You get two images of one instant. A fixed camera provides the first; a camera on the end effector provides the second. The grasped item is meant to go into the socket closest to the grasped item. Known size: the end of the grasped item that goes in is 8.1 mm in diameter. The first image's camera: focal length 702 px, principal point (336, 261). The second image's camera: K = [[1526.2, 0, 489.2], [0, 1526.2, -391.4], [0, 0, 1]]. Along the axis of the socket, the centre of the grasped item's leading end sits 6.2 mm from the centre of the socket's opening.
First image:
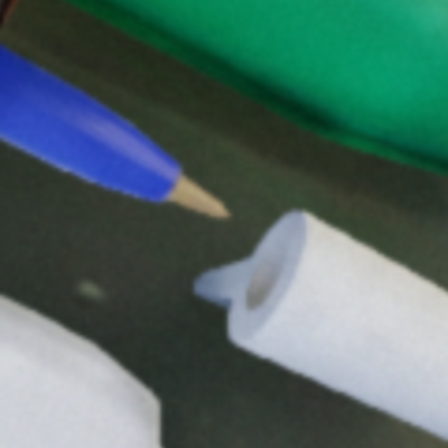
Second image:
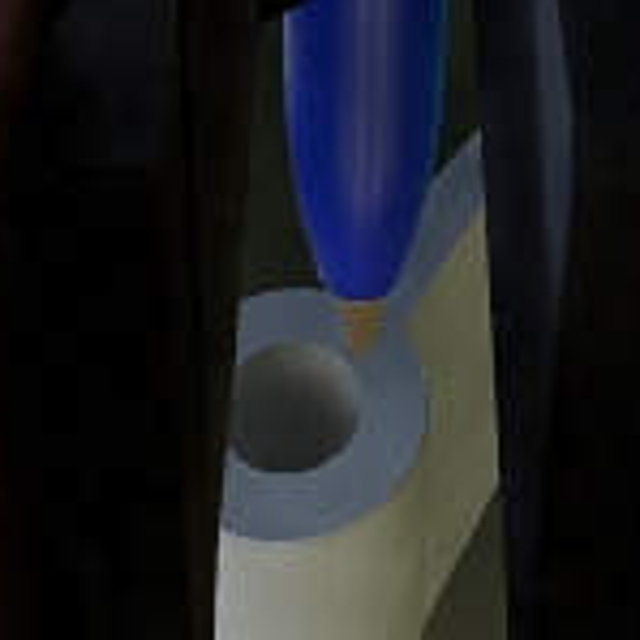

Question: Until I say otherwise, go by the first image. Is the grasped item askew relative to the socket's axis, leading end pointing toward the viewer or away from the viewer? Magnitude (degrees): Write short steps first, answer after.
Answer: If it were straight, the grasped item would be seen about 76° from end-on
It's seen about 76° from end-on
Its back end leans 76 - 76 = 0°
Final answer: 0 degrees
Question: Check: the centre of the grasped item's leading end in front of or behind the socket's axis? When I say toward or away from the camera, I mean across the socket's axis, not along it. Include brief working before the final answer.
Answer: The first image: leading end at (232, 217), socket at (265, 275)
The second image: leading end at (359, 360), socket at (291, 405)
Let g be the gap along the axis, d the offset away from the first image's camera, and s the offset downward in the first image
s ≈ -4.1 mm
In the first image it looks 6.4 mm out along the axis: 0.95 g + 0.32 d + 0.01 s = 6.4
In the second image it looks 4.1 mm across the axis (right is positive): 0.78 d - 0.63 s = 4.1
Solving: g = 6.1 mm, d = 1.9 mm
Final answer: behind
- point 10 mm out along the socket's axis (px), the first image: (188, 236)
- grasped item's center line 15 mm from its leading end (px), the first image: (110, 151)
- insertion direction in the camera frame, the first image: [0.81, 0.44, 0.40]
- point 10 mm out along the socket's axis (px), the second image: (287, 293)
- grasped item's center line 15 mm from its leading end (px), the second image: (362, 177)
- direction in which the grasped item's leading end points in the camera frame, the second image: [-0.05, 0.89, 0.46]
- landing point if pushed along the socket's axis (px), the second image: (359, 427)
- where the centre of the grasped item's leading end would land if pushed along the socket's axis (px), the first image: (277, 241)
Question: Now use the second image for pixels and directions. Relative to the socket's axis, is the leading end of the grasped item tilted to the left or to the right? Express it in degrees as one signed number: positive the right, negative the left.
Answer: -1
